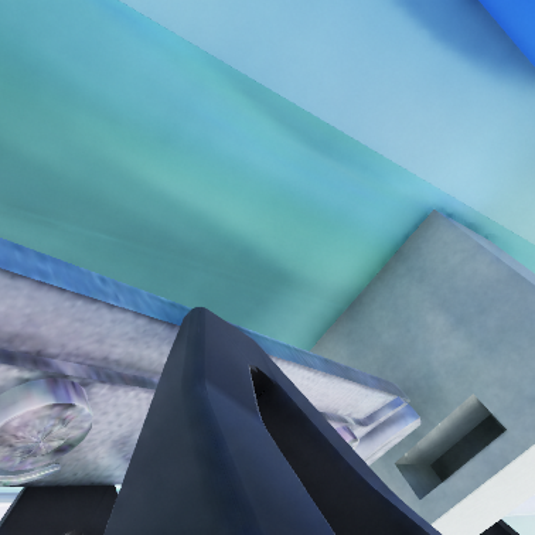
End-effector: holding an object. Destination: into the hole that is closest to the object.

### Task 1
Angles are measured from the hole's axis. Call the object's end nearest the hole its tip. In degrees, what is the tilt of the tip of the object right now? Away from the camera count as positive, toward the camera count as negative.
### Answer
+13.5°
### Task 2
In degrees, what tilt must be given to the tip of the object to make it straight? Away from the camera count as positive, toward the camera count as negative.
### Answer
-13.5°
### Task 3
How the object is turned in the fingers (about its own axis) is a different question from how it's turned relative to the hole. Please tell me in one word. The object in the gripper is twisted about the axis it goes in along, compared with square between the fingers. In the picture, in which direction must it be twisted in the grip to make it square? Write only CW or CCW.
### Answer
CW
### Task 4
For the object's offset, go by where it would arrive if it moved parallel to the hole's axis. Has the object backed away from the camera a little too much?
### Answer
Yes
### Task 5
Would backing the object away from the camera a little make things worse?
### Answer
Yes
